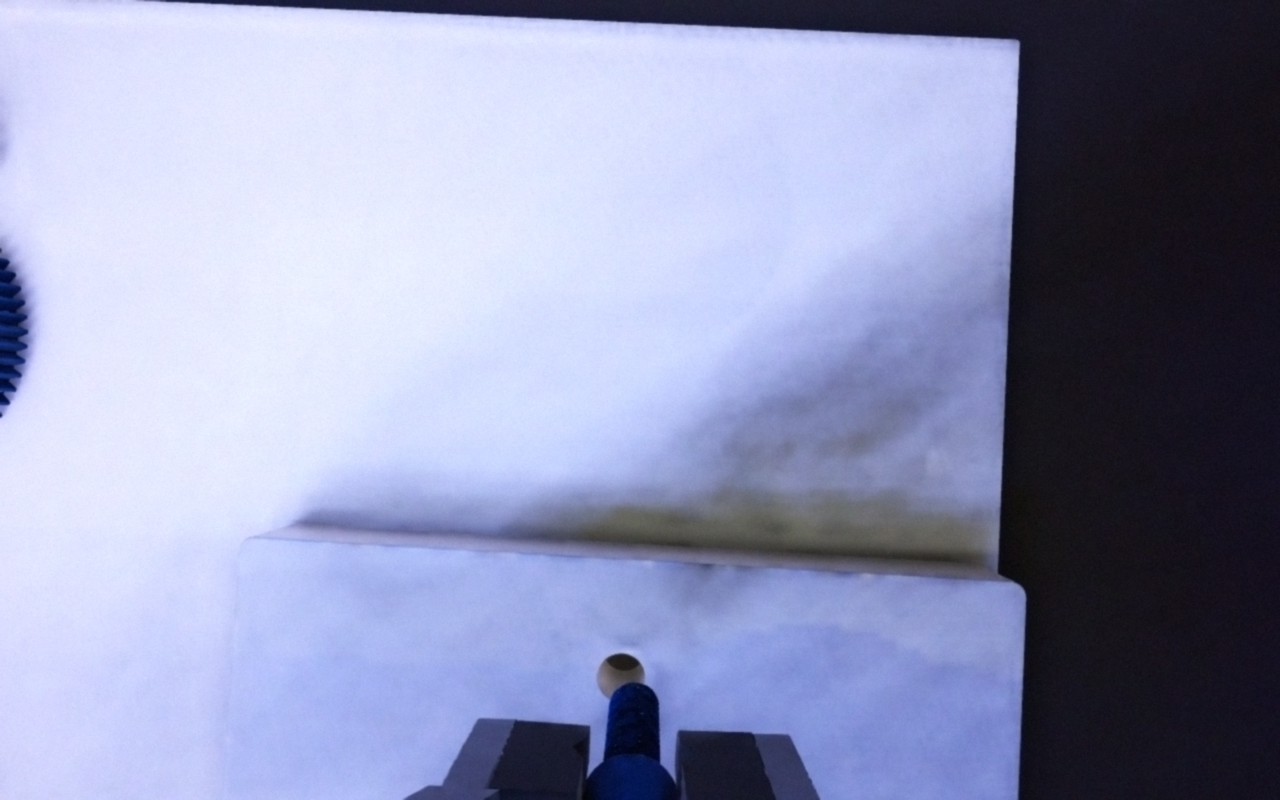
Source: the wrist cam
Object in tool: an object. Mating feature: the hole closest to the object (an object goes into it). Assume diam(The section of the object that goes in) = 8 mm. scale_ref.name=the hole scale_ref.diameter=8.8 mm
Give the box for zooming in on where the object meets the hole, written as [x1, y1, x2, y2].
[550, 510, 840, 800]
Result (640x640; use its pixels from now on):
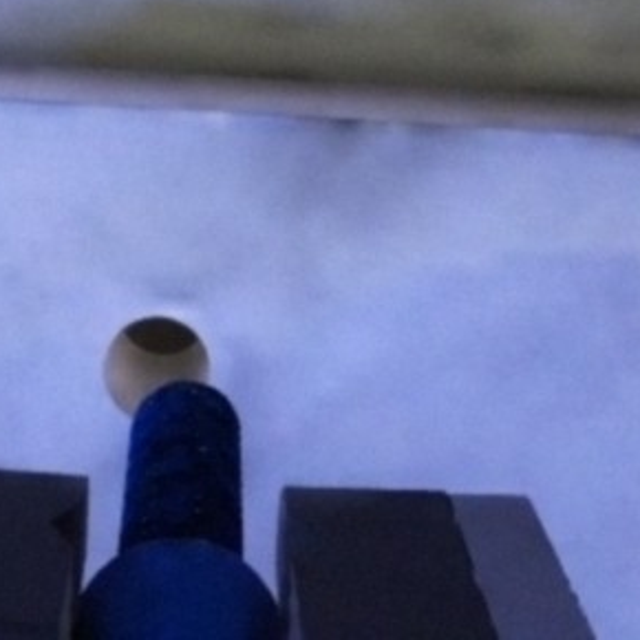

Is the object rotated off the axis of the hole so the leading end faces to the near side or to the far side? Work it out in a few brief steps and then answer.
If it were straight, the object would be seen about 25° from end-on
It's seen about 33° from end-on
Its tail end leans 33 - 25 = 8° to the far side, so its leading end points to the near side
=> Near side

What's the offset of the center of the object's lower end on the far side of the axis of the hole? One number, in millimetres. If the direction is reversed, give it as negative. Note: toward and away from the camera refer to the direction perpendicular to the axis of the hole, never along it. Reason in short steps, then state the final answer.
Leading end at (185, 427), hole at (157, 370)
Gap along the axis ≈ 15.3 mm
Pushed straight in, it lands at (190, 341)
Its miss has a component of 31.3 px to the near side
Scale that way ≈ 11.81 px/mm
Offset = 31.3 / 11.81 = 2.7 mm
=> -2.7

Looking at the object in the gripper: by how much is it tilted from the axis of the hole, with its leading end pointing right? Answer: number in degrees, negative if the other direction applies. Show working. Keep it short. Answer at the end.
Leading end at (185, 427)
10 mm back along its center line: (182, 518)
If it were straight, that would be at (181, 499)
The difference has a component of 1.8 px right
At about 15.04 px/mm, that's 1.8 / 15.04 = 0.1 mm
Its tail end leans asin(0.1 / 10) = 1° that way, so its leading end points left
=> -1

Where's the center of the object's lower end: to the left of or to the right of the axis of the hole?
Right

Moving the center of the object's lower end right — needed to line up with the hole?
No

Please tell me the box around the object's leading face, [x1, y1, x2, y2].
[130, 375, 240, 479]

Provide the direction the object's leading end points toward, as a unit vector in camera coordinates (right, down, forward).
[0.01, -0.11, 0.99]

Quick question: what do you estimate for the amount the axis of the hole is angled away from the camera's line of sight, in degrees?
23

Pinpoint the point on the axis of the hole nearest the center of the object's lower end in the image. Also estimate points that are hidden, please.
(147, 460)
